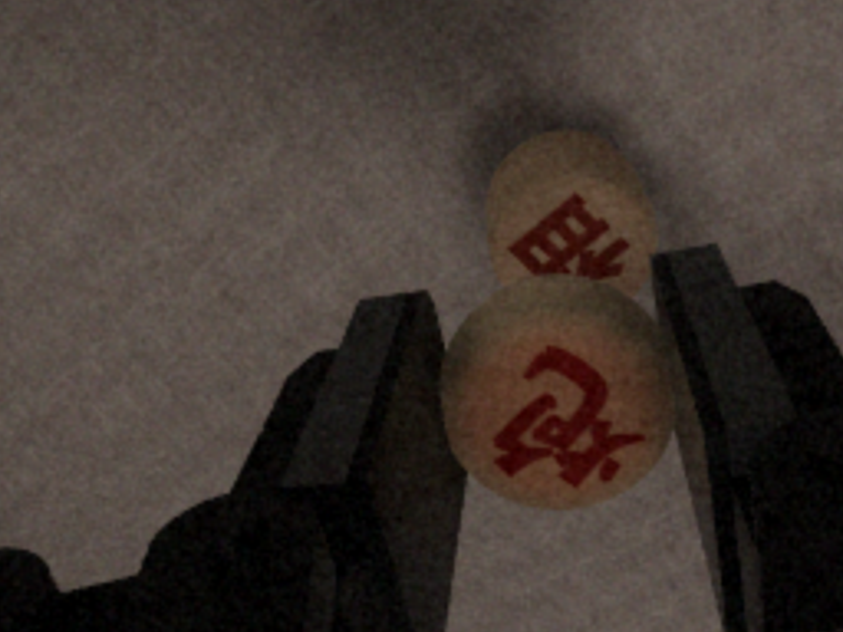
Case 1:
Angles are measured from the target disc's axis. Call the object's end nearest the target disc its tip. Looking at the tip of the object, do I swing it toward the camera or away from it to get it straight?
Toward

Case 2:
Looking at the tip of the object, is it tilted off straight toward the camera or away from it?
Away

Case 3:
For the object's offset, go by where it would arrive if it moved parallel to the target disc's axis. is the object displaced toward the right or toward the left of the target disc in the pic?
toward the left

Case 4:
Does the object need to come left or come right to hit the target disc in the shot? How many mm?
Right, 2.2 mm

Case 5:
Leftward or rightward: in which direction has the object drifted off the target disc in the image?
Leftward

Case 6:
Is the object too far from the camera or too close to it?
Too close to the camera, by 4.8 mm.

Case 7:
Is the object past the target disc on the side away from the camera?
No

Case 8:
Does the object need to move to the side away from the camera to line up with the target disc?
Yes
